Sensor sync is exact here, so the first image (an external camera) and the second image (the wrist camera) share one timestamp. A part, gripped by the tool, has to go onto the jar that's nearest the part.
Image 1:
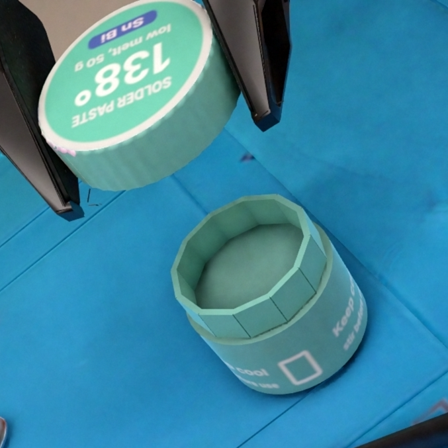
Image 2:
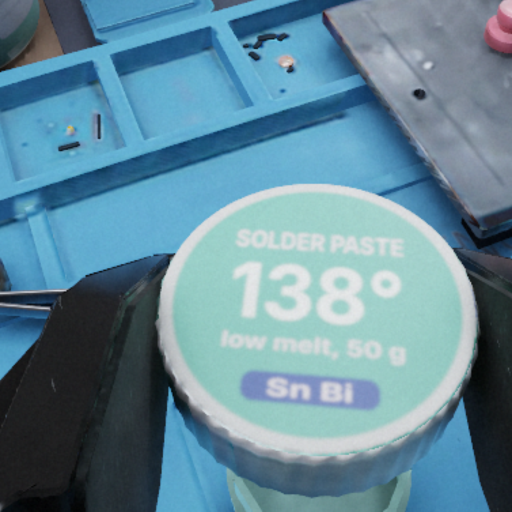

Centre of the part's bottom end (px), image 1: (152, 112)
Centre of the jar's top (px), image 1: (238, 253)
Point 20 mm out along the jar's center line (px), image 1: (194, 194)
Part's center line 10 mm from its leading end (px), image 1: (127, 78)
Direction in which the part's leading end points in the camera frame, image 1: [0.54, 0.53, 0.65]
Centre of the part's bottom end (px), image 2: (312, 351)
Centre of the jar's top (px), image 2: (319, 450)
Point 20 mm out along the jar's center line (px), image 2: (324, 407)
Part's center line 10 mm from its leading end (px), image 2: (314, 310)
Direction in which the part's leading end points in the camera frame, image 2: [0.04, 0.61, 0.79]
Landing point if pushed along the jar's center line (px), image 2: (305, 458)
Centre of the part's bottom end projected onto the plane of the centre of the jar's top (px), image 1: (248, 244)
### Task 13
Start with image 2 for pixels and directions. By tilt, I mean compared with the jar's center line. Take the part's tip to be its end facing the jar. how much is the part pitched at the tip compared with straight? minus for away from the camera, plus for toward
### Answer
+2°
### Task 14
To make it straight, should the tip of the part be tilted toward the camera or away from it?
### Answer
The tip should be tilted 2° away from the camera.
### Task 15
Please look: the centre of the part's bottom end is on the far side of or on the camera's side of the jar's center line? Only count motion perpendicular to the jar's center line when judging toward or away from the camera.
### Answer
Camera's side
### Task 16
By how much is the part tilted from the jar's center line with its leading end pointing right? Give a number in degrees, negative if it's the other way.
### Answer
0
